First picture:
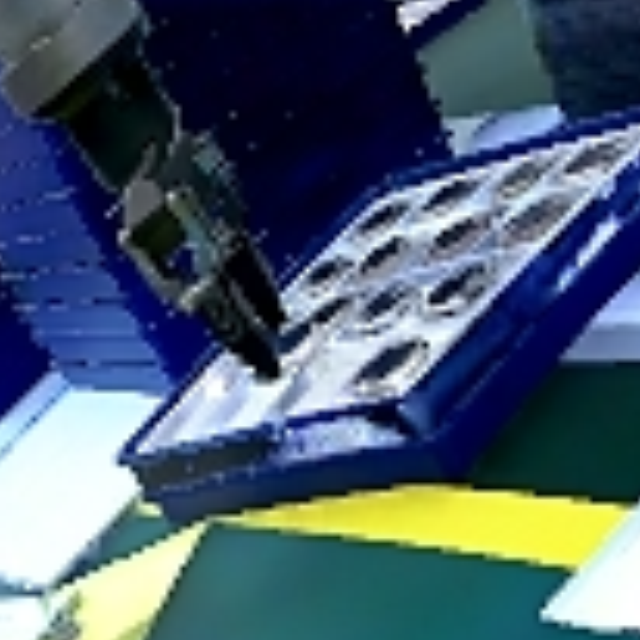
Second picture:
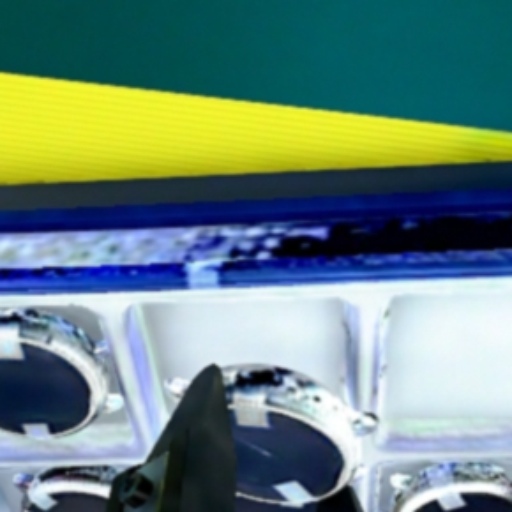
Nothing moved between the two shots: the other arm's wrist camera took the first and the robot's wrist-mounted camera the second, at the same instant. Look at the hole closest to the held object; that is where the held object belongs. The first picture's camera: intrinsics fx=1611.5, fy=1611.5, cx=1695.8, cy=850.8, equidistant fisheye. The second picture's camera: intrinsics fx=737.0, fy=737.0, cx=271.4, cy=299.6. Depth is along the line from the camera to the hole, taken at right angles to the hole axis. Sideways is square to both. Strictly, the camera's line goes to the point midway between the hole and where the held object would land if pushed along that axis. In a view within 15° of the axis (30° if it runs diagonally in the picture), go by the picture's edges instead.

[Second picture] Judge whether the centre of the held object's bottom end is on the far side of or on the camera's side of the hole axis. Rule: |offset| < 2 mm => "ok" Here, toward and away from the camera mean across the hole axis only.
Camera's side

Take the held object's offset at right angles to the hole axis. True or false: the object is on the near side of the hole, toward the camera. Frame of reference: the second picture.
True

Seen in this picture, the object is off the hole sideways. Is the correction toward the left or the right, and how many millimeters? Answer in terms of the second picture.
Toward the left, 7.3 mm

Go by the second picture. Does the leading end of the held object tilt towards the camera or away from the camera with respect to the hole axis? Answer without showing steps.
Towards

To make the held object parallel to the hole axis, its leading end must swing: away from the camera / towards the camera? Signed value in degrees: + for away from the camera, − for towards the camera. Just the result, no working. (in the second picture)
4

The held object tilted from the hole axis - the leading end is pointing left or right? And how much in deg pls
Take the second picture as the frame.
Right, 8°

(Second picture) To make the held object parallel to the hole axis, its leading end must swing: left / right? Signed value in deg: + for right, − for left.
-8
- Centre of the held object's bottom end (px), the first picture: (288,363)
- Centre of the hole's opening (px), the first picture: (319,380)
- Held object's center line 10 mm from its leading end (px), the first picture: (282,347)
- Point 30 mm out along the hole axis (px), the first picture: (294,333)
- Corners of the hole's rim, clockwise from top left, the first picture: (320,352), (384,338), (319,410), (256,423)
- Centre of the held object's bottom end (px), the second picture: (272,415)
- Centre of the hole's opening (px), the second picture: (246,382)
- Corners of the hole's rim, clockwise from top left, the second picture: (118,302), (355,296), (354,449), (158,450)
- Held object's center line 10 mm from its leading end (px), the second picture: (264,449)
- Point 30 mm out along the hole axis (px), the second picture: (237,475)
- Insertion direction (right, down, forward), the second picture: [0.04, -0.66, 0.75]
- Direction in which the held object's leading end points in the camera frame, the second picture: [0.19, -0.69, 0.69]
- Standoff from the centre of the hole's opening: 0.0174 m
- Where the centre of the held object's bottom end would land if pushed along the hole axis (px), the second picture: (275,364)
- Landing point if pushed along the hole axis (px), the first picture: (303,390)

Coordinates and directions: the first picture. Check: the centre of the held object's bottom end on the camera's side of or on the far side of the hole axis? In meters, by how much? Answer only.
Far side, 0.0030 m

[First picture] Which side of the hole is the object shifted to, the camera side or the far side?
The far side, 3.0 mm.
